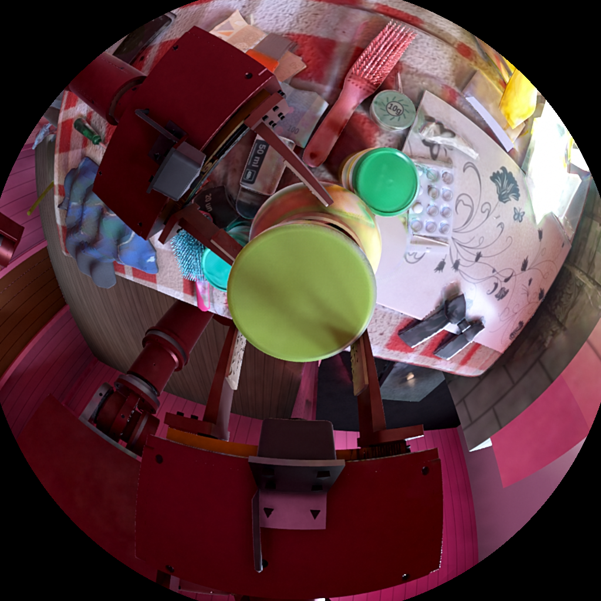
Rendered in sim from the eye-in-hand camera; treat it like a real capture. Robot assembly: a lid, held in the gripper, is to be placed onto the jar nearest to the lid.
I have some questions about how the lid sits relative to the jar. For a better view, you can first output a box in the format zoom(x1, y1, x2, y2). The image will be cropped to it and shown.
zoom(180, 160, 410, 390)
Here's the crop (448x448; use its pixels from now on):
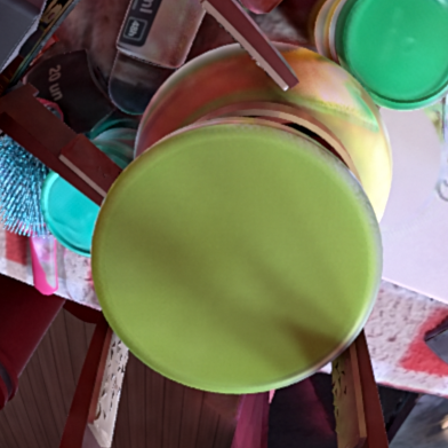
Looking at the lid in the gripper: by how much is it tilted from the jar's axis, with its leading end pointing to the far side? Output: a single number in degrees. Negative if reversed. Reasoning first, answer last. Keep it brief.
If it were straight, the lid would be seen about 32° from end-on
It's seen about 22° from end-on
Its tail end leans 32 - 22 = 10° to the near side, so its leading end points to the far side
Answer: 10
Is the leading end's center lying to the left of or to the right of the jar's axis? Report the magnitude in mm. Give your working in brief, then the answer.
Leading end at (236, 255), jar at (257, 217)
Gap along the axis ≈ 25.0 mm
Pushed straight on, it lands at (243, 219)
Its miss has a component of 13.5 px left
Scale that way ≈ 2.79 px/mm
Offset = 13.5 / 2.79 = 4.8 mm
Answer: Left, 4.8 mm
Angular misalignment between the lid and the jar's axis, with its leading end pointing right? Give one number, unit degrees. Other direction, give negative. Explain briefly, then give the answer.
Leading end at (236, 255)
10 mm back along its center line: (236, 269)
If it were straight, that would be at (233, 273)
The difference has a component of 2.4 px right
At about 3.47 px/mm, that's 2.4 / 3.47 = 0.7 mm
Its tail end leans asin(0.7 / 10) = 4° that way, so its leading end points left
Answer: -4
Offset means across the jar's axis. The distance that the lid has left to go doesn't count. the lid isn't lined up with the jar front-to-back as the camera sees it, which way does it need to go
forward, toward the camera
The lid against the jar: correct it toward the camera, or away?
toward the camera
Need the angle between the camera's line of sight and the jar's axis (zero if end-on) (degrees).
26°
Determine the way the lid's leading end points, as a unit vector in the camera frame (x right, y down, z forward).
[0.01, -0.41, 0.91]
